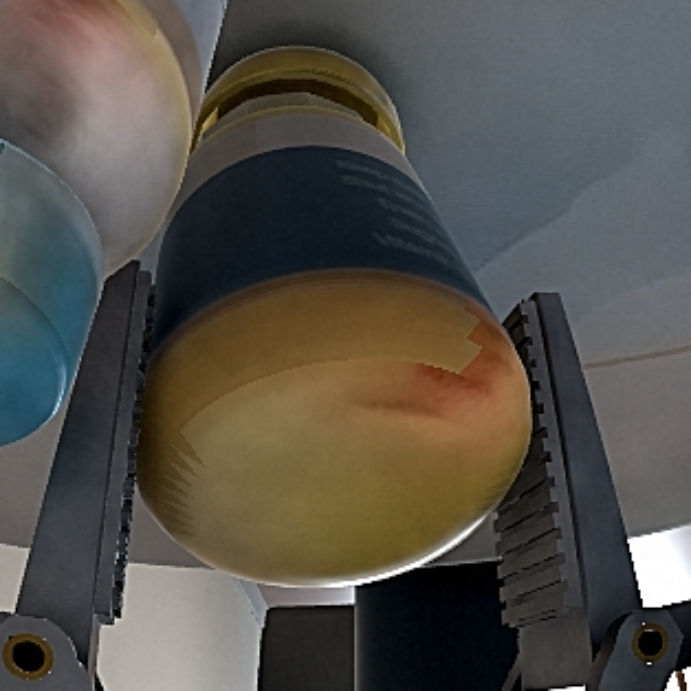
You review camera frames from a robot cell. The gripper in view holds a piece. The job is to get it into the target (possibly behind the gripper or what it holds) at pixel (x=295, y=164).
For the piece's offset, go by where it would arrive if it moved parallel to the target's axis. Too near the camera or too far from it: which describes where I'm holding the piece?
Too near the camera.

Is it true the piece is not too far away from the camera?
Yes

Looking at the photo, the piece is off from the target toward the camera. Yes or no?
Yes

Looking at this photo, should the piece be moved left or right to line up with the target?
It should be moved right.

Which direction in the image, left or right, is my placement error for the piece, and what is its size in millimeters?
Left, 1.5 mm

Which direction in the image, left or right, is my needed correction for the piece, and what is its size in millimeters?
Right, 1.5 mm

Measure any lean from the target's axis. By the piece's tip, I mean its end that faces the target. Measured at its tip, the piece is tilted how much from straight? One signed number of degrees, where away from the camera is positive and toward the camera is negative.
+13°

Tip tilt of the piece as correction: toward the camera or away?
As correction, the tip should be tilted 13° toward the camera.

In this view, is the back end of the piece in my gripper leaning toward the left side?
No

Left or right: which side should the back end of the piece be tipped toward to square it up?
Left
